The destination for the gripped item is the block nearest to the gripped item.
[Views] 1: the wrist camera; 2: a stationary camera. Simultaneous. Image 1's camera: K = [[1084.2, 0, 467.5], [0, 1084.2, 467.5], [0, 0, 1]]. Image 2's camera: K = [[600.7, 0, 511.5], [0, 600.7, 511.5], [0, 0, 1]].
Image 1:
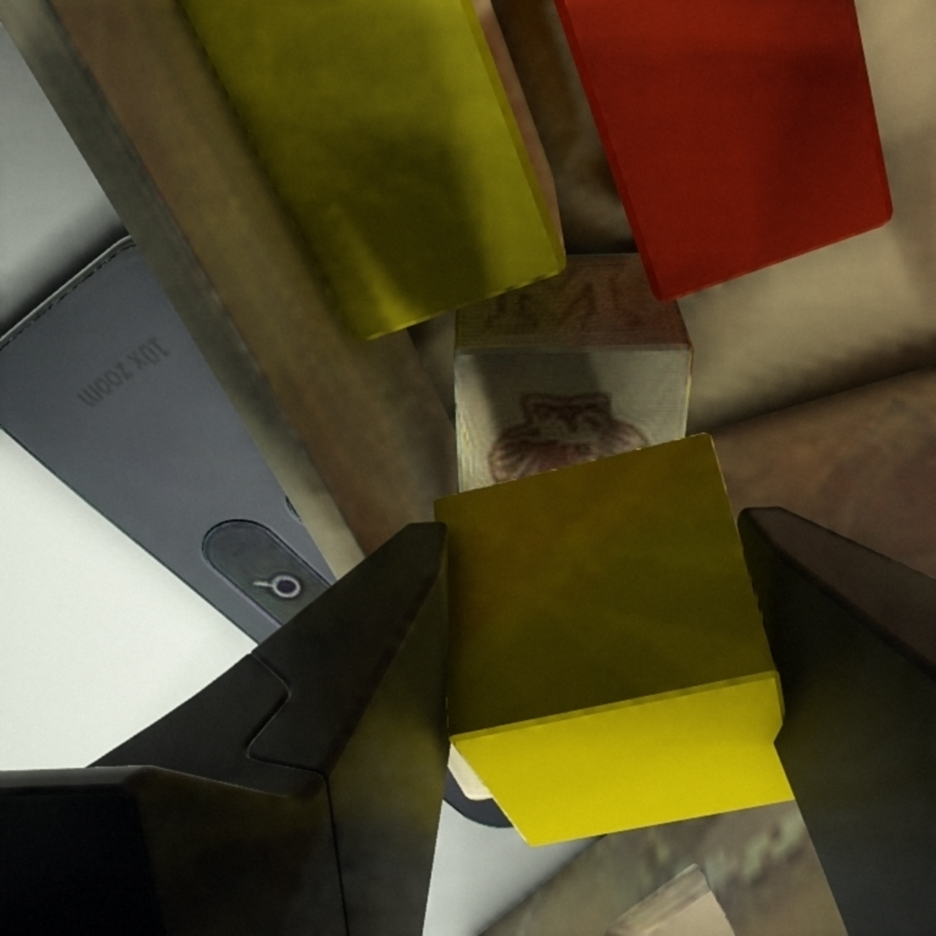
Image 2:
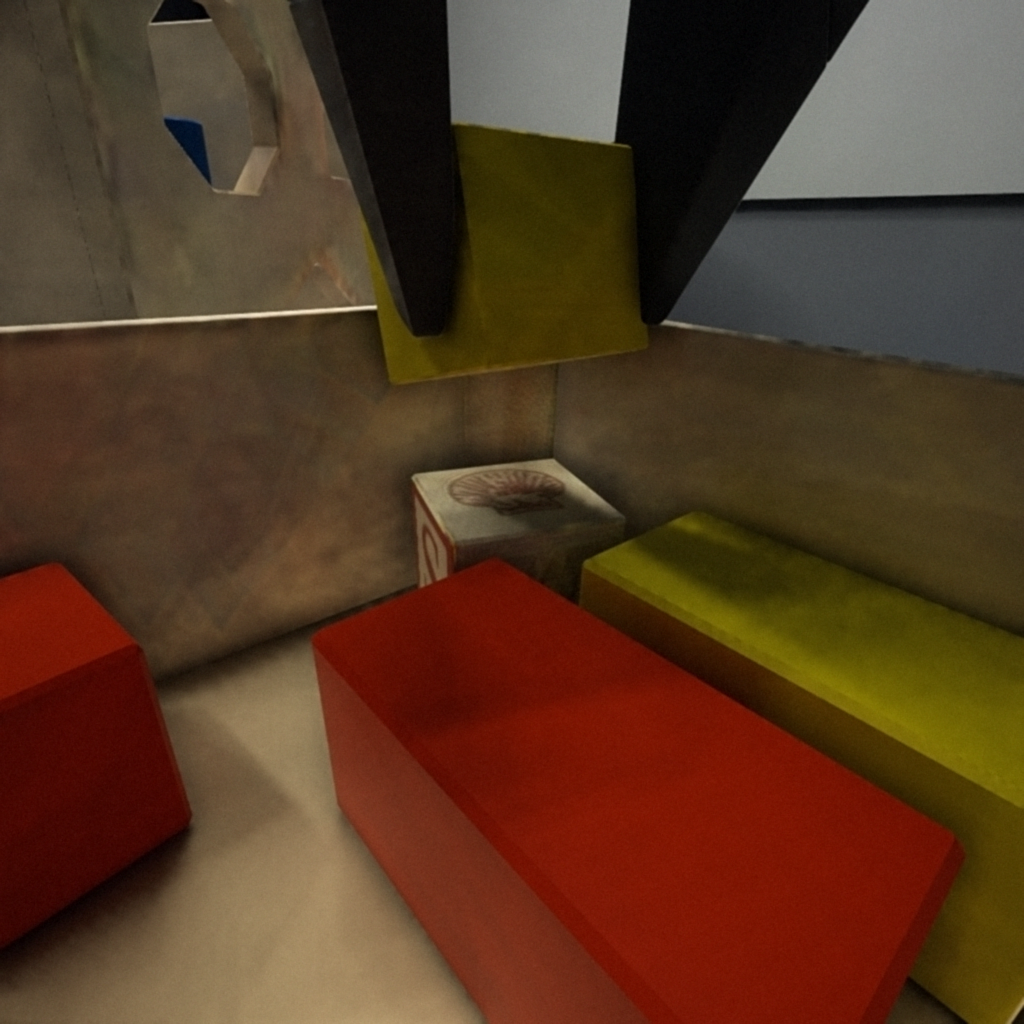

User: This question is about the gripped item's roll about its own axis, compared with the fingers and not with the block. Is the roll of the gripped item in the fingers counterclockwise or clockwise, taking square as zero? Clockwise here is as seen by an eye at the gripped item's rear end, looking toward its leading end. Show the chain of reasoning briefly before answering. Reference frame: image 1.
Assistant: Across its leading end, its midline runs from (471, 569) to (725, 510)
Square in the fingers, that would run from (465, 552) to (725, 528)
So it's rolled about 14° counterclockwise
Answer: counterclockwise
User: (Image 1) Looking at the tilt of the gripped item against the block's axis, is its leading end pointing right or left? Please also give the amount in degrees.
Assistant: left, 2°
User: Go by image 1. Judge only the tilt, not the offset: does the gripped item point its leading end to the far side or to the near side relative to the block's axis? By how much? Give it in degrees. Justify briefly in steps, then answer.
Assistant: If it were straight, the gripped item would be seen about 40° from end-on
It's seen about 55° from end-on
Its rear end leans 55 - 40 = 15° to the far side, so its leading end points to the near side
Answer: near side, 15°
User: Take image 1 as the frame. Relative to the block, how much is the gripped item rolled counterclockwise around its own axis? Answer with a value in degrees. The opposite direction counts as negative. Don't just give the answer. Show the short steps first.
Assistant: Across its leading end, its midline runs from (471, 569) to (725, 510)
Matched to the block, that would run from (465, 550) to (724, 531)
So it's rolled about 16° counterclockwise
Answer: 16
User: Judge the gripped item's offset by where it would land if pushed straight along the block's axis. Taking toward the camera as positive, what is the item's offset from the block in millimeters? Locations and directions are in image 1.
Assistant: 2.5 mm
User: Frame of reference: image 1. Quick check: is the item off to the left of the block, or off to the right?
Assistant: It's off to the right.
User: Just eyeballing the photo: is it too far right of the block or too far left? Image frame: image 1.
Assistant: It's too far right.
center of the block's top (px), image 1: (570, 446)
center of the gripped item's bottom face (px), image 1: (595, 540)
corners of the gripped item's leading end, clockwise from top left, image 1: (430, 496), (709, 428), (739, 579), (504, 630)
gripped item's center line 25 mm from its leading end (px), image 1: (633, 751)
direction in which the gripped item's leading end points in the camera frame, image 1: [-0.07, -0.77, 0.63]
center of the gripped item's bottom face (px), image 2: (514, 367)
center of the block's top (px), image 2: (511, 493)
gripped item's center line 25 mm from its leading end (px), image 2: (491, 191)
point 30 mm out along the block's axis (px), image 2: (516, 312)
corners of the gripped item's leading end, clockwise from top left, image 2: (388, 385), (487, 368), (650, 348), (531, 366)
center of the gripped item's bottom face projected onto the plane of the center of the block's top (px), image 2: (511, 500)
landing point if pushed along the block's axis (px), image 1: (580, 429)
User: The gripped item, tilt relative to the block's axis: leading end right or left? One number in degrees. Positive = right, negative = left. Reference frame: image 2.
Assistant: 9
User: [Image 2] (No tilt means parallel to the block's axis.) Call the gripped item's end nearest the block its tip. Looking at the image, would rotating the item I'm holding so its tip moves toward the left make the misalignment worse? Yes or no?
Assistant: No
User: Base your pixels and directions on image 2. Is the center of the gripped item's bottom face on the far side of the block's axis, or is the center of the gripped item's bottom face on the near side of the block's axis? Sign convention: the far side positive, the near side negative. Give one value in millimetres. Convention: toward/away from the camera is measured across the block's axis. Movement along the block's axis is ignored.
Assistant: -2.9
